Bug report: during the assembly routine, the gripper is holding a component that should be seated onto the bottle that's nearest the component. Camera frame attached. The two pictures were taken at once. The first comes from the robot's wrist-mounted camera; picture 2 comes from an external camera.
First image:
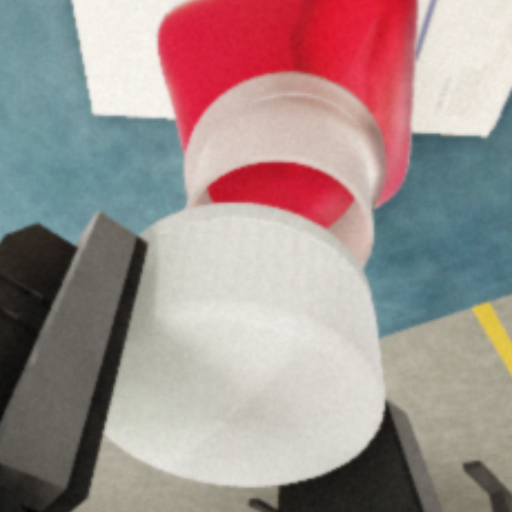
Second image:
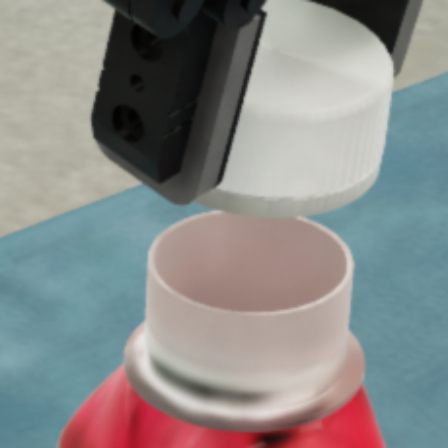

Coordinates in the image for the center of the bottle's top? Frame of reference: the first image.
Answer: x=273, y=245
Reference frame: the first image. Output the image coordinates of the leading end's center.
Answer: x=236, y=318
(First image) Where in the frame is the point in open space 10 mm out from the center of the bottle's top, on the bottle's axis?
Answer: x=268, y=283
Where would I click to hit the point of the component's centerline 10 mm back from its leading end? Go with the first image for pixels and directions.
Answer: x=230, y=366
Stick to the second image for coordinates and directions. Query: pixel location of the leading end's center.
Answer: x=256, y=150
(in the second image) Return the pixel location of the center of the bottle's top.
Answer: x=251, y=259
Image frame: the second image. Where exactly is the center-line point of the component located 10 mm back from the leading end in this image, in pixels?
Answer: x=263, y=99
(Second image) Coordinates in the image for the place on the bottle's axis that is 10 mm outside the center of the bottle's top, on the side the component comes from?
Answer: x=253, y=208
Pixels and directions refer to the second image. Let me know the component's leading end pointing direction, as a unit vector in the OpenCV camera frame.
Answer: [-0.10, 0.83, 0.55]
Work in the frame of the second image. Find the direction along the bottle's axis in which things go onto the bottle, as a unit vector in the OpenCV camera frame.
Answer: [-0.03, 0.85, 0.52]
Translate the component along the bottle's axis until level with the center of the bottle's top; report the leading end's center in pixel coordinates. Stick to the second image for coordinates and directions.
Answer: x=252, y=245
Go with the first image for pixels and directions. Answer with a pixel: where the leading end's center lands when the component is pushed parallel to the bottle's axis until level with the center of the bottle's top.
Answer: x=249, y=241
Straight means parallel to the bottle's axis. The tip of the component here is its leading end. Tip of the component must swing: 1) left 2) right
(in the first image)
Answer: 2
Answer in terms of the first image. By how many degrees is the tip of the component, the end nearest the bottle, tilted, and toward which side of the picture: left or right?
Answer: 2° to the left
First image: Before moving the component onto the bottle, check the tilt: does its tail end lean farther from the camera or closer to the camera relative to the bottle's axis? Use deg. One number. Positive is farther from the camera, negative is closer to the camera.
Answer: -4
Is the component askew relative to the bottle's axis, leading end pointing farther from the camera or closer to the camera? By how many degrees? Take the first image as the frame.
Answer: 4° farther
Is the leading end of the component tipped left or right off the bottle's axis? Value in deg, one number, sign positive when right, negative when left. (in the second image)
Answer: -4
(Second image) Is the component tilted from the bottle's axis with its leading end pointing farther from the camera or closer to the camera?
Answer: Farther
